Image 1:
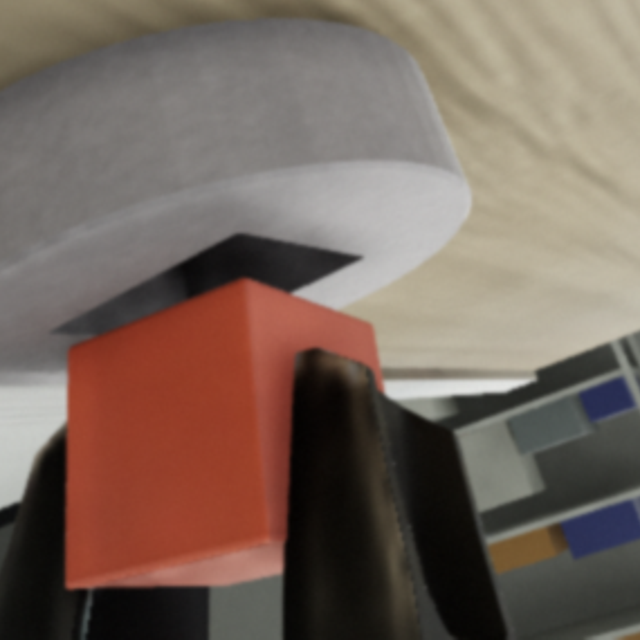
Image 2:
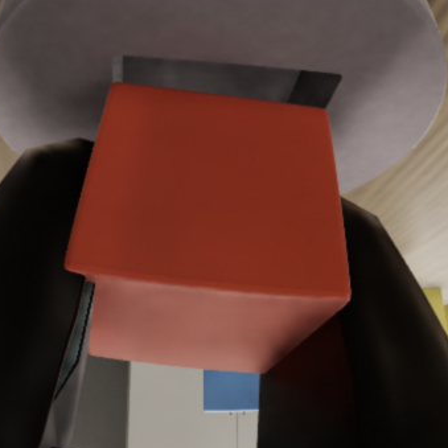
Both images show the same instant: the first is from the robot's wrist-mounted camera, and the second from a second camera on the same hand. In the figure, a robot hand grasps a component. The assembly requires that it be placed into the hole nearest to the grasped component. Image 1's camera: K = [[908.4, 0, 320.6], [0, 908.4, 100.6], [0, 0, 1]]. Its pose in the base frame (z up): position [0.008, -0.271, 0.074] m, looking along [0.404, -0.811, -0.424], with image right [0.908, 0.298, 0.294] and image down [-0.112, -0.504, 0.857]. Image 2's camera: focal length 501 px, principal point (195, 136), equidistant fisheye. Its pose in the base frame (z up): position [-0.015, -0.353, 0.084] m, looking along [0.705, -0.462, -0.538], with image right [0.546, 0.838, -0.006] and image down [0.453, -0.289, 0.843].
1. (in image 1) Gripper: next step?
Swing the component's back end 9 degrees to the right and 5 degrees away from the viewer, pivoting on its leading end. Shift the component 1.7 mm toward the viewer. Then guide it straight in.
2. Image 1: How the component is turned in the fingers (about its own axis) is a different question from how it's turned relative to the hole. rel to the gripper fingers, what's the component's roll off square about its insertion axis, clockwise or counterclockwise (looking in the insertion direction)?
counterclockwise
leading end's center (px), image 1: (225, 333)
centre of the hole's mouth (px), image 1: (214, 293)
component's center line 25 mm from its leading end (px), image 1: (242, 539)
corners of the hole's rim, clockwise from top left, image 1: (45, 333), (238, 232), (366, 257), (197, 338)
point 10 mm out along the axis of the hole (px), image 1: (233, 366)
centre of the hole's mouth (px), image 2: (215, 128)
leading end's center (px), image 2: (208, 161)
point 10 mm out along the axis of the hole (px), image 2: (216, 185)
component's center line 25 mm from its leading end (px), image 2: (197, 315)
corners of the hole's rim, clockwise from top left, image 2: (112, 54), (344, 74), (286, 178), (116, 169)
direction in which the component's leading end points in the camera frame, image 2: [0.07, -0.73, 0.68]
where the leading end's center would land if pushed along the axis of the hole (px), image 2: (208, 132)
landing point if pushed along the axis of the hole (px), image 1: (216, 296)
